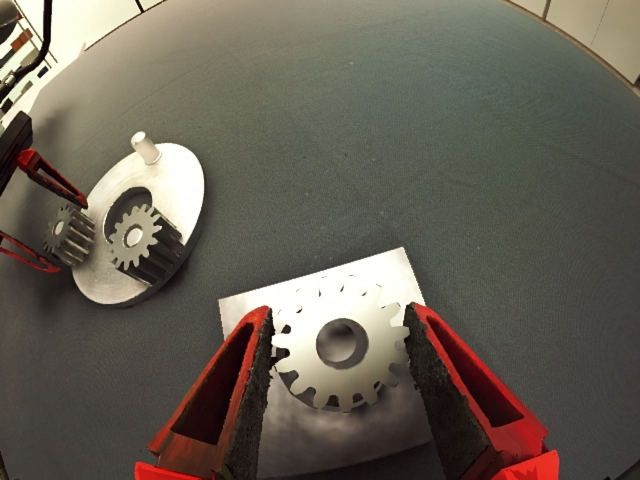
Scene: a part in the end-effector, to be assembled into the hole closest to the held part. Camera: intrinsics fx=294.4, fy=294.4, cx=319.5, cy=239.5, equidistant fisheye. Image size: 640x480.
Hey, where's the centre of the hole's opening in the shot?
(332, 354)

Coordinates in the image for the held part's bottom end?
(336, 342)

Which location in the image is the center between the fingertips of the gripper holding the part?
(338, 329)

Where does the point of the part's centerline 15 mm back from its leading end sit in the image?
(339, 343)

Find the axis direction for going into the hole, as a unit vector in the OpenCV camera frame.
[0.13, 0.42, 0.90]

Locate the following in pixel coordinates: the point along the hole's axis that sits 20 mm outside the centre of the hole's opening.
(327, 351)

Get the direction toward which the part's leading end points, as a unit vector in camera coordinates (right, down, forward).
[-0.02, 0.31, 0.95]

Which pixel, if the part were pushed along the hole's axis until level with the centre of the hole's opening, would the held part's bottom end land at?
(337, 343)

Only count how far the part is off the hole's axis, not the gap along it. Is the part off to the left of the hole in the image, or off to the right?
It's off to the right.

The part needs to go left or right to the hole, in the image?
Left

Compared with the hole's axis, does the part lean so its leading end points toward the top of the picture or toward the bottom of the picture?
Up

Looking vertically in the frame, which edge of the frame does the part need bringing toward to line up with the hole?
The bottom edge

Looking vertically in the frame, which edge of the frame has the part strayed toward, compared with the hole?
The top edge
